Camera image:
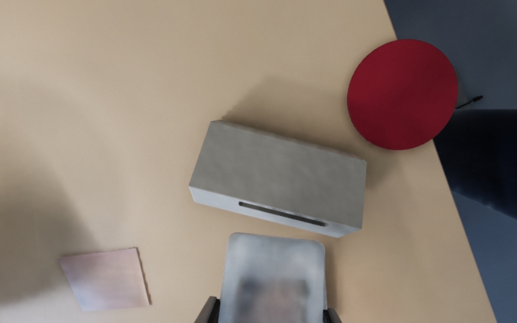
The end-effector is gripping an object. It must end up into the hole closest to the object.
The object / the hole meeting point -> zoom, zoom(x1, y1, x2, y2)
zoom(170, 90, 390, 310)
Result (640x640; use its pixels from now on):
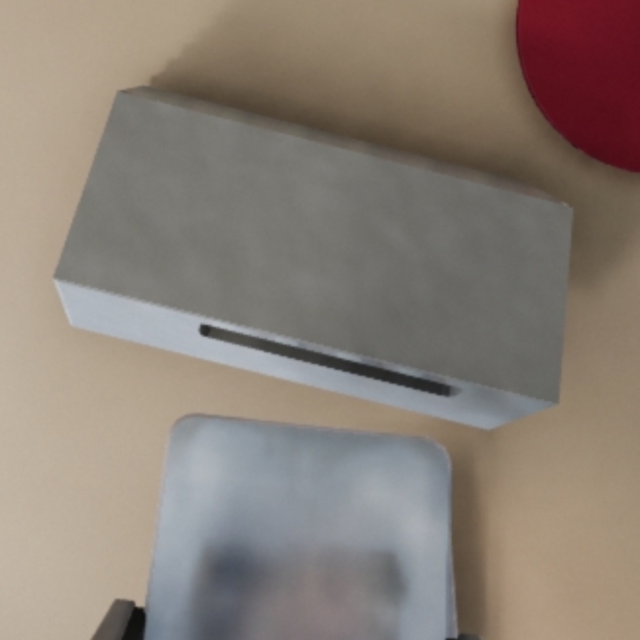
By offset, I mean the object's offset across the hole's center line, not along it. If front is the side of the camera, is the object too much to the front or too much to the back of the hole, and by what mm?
Too much to the front, 11.3 mm.
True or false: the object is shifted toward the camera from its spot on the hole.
True
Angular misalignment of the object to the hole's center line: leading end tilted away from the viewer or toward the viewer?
Toward
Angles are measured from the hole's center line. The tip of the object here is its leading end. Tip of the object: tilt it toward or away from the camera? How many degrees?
Away, 5°
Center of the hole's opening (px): [329, 361]
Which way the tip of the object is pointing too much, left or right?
It points too much to the left.
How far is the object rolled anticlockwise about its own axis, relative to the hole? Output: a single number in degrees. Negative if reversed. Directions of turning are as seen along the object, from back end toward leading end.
5
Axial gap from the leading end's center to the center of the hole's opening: 18.1 mm
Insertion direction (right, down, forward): [0.22, -0.89, 0.40]
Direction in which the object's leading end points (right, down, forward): [0.10, -0.94, 0.33]
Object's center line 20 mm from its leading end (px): [302, 521]
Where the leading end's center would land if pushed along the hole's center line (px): [325, 348]
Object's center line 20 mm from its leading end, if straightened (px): [291, 518]
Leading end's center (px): [309, 426]
